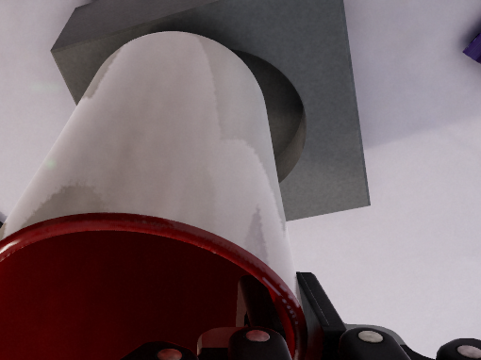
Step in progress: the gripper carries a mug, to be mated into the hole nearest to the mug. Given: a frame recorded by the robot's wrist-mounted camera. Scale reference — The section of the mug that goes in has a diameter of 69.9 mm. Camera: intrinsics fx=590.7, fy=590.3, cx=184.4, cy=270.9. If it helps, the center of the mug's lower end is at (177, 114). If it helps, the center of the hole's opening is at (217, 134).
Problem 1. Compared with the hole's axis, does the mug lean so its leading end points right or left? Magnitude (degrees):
0°
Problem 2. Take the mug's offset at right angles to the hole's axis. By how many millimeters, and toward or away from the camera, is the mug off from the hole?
11 mm toward the camera.
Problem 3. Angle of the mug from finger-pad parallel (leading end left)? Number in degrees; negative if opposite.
-6
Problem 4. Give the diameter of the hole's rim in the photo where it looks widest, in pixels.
176 px
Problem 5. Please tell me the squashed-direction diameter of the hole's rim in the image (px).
155 px
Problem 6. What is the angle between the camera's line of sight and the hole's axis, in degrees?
31°
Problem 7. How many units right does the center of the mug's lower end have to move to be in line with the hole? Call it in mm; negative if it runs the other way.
+17
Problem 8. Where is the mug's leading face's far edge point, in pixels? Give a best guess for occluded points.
(170, 182)
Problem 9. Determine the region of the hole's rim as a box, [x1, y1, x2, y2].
[130, 48, 306, 204]
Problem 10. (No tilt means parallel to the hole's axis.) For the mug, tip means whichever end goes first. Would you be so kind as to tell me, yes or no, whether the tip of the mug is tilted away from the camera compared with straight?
No
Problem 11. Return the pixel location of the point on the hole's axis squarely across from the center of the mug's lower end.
(216, 146)
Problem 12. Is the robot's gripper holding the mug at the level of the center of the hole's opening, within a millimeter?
no
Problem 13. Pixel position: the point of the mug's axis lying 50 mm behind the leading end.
(161, 199)
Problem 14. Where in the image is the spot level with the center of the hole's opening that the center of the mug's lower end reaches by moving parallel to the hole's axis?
(179, 103)
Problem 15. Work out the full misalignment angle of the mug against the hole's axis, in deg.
3°
